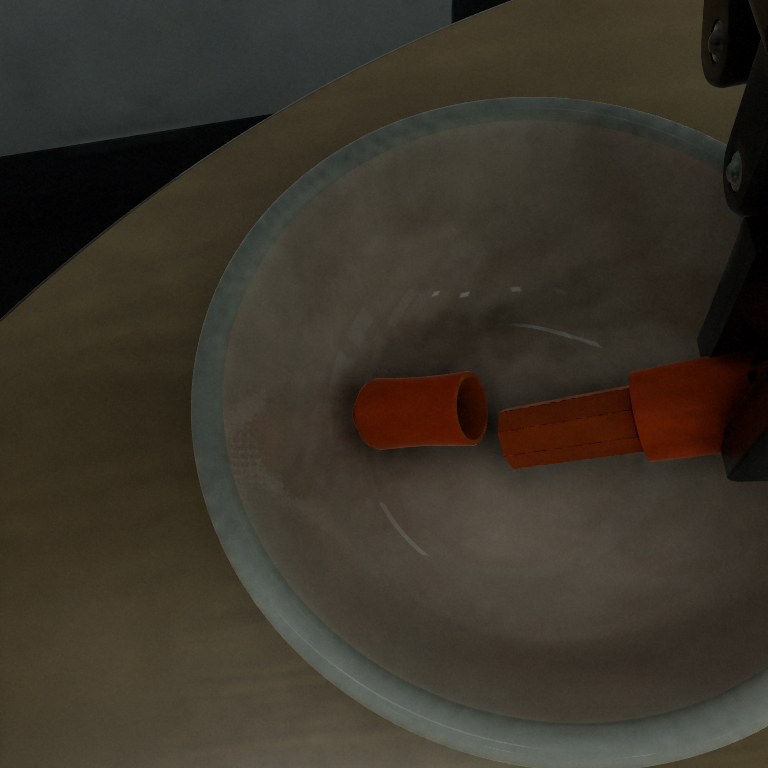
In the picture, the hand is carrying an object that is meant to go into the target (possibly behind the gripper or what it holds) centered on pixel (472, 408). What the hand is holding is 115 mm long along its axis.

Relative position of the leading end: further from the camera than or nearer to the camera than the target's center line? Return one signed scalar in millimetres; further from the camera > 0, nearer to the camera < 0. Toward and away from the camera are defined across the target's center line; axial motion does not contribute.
-3.4
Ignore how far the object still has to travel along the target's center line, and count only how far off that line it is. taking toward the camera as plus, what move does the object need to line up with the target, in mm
-3.4 mm
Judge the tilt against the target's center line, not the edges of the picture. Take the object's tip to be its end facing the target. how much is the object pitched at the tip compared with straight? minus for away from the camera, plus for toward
+4°
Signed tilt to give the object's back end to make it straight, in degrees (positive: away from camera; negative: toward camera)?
-4°
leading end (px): (509, 438)
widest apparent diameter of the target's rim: 63 px
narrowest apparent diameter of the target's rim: 29 px
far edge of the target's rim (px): (486, 408)
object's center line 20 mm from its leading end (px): (604, 422)
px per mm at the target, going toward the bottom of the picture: 4.3
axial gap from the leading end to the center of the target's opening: 10.5 mm
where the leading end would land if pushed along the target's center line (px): (466, 439)
